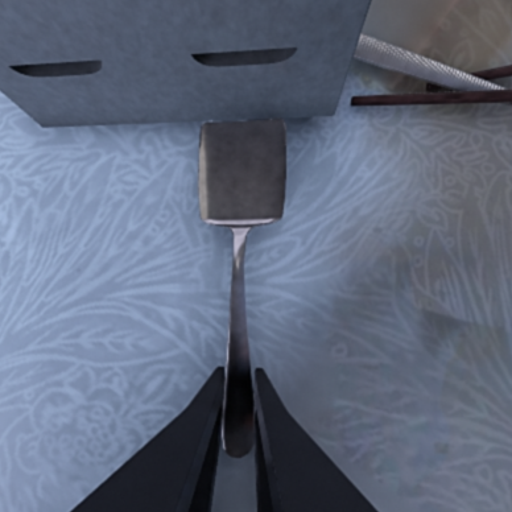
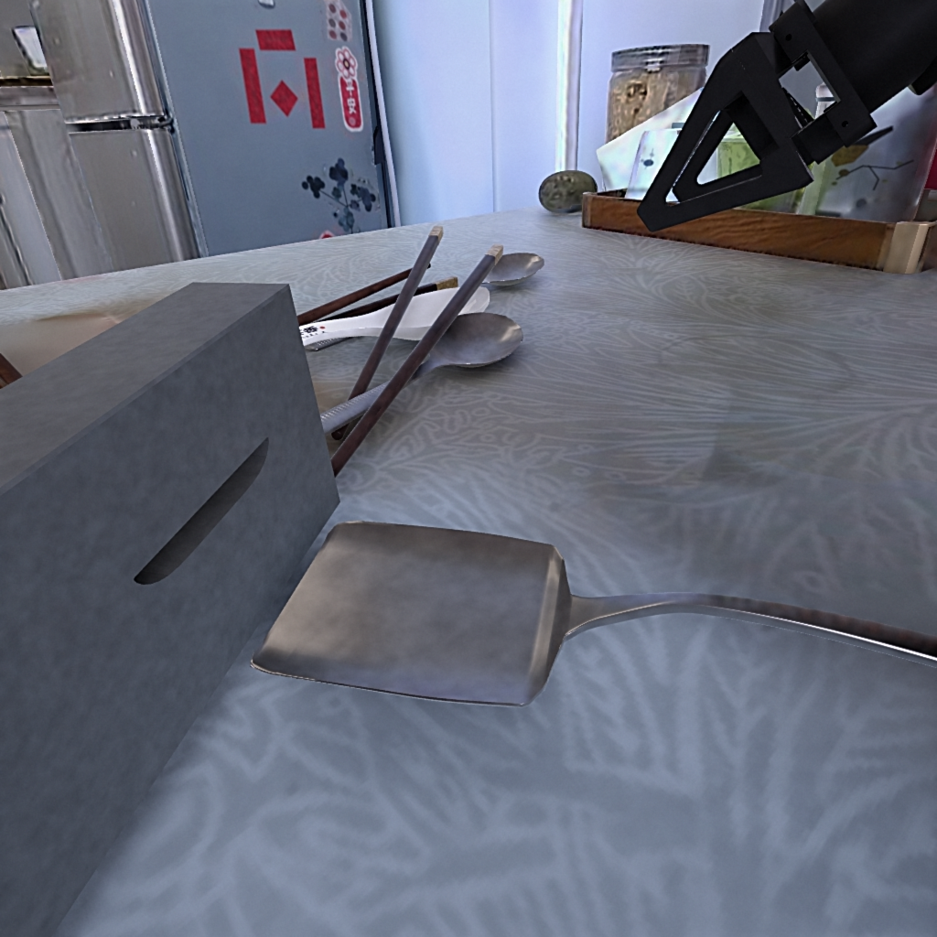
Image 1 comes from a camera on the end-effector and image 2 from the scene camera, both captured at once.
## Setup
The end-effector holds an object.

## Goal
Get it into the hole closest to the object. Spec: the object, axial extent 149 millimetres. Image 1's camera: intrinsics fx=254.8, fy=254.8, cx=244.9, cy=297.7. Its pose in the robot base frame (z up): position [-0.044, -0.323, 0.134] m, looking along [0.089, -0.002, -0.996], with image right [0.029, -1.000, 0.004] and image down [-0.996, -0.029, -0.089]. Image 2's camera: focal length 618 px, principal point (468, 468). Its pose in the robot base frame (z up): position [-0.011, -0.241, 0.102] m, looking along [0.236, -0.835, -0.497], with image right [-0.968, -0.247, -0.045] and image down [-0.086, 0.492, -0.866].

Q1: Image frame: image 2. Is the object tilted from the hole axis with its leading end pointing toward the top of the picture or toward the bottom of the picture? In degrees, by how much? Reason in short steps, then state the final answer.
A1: Leading end at (295, 588)
50 mm back along its center line: (560, 620)
If it were straight, that would be at (560, 627)
The difference has a component of 6.9 px toward the top of the picture
At about 6.0 px/mm, that's 6.9 / 6.0 = 1.2 mm
Its tail end leans asin(1.2 / 50) = 1° that way, so its leading end points toward the bottom of the picture
Answer: down, 1°
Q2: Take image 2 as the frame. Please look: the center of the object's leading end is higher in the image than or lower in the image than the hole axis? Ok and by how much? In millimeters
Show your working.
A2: Leading end at (295, 588), hole at (215, 509)
Gap along the axis ≈ 13.0 mm
Pushed straight in, it lands at (235, 579)
Its miss has a component of 67.3 px toward the bottom of the picture
Scale that way ≈ 5.41 px/mm
Offset = 67.3 / 5.41 = 12.4 mm
Answer: lower, 12.4 mm
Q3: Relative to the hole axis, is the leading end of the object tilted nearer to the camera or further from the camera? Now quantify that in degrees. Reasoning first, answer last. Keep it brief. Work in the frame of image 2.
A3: Leading end at (295, 588)
50 mm back along its center line: (560, 620)
If it were straight, that would be at (560, 627)
The difference has a component of 0.1 px further from the camera
At about 0.5 px/mm, that's 0.1 / 0.5 = 0.2 mm
Its tail end leans asin(0.2 / 50) = 0° that way
Answer: 0°
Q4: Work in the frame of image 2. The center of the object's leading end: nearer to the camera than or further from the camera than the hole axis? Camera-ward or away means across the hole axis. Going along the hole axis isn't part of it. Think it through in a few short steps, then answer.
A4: Image 2: leading end at (295, 588), hole at (215, 509)
Image 1: leading end at (242, 120), hole at (243, 58)
Let g be the gap along the axis, d the offset away from image 2's camera, and s the offset downward in image 2
s ≈ 12.4 mm
In image 2 it looks 16.2 mm out along the axis: 0.82 g + 0.58 d - 0.04 s = 16.2
In image 1 it looks 0.4 mm across the axis (right is positive): 0.78 d - 0.63 s = 0.4
Solving: g = 12.9 mm, d = 10.5 mm
Answer: further
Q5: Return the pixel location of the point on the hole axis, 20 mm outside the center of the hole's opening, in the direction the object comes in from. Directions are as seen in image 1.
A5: (242, 105)
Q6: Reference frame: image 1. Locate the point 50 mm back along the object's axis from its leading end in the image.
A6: (241, 226)
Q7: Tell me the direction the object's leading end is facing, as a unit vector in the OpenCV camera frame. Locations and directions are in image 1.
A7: [0.01, -0.99, 0.10]
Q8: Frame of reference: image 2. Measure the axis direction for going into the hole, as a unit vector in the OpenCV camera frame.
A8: [-0.97, -0.09, 0.24]
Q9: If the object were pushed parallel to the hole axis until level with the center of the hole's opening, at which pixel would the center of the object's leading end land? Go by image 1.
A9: (243, 94)
